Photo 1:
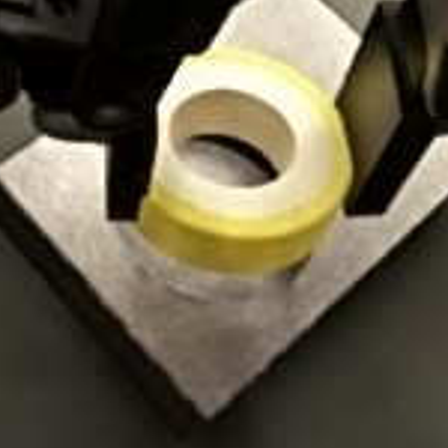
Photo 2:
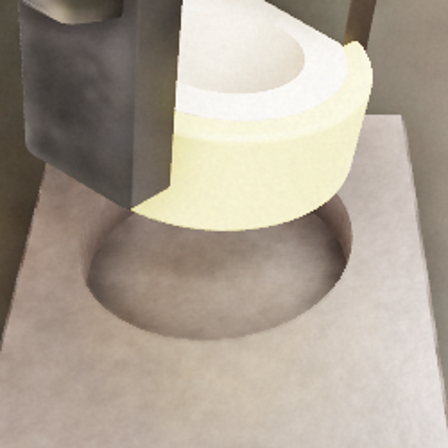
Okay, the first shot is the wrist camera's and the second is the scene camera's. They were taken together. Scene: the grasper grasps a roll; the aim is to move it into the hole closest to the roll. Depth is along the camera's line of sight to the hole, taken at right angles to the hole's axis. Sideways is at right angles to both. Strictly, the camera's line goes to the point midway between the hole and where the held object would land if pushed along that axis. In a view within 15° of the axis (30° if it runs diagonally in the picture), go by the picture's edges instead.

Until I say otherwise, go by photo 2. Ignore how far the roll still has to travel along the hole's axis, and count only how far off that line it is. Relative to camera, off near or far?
Far
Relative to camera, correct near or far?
Near
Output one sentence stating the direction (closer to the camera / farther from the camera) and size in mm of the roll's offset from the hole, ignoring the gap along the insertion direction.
The roll is 4.2 mm farther from the camera.
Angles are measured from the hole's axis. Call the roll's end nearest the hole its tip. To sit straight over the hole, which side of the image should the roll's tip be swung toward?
Right
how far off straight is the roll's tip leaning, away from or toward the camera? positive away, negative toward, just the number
-3°
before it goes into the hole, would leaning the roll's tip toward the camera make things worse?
yes
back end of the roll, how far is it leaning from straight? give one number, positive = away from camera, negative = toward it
+3°
